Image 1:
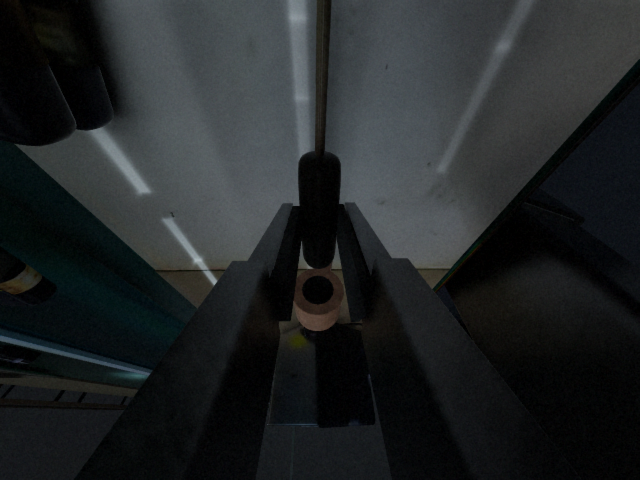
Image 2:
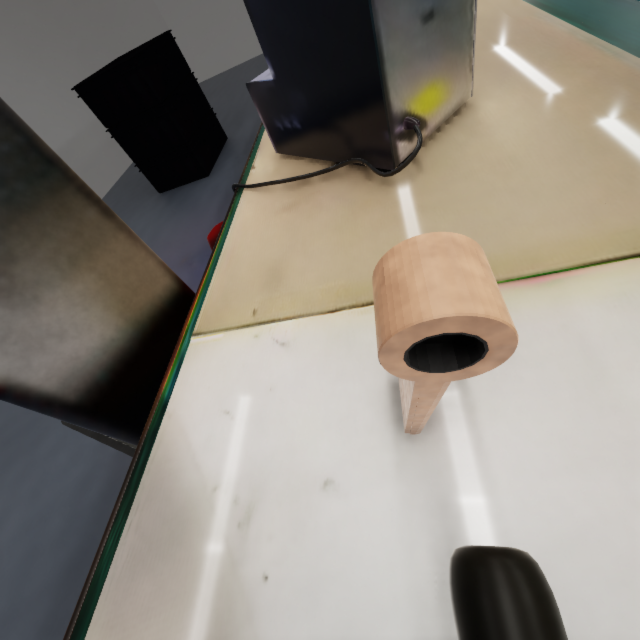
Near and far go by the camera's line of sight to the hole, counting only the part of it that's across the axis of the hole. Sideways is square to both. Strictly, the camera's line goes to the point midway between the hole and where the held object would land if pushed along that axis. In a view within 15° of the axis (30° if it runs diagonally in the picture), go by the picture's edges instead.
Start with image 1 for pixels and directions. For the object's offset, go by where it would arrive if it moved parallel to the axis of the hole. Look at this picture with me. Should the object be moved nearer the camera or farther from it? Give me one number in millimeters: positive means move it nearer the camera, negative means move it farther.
-6.7 mm
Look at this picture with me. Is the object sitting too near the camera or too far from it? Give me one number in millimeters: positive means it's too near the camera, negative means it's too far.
+6.7 mm
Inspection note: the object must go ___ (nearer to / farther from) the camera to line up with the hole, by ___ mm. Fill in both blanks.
Farther from, 6.7 mm
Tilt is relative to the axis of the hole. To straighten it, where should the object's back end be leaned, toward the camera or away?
It should be leaned away from the camera.
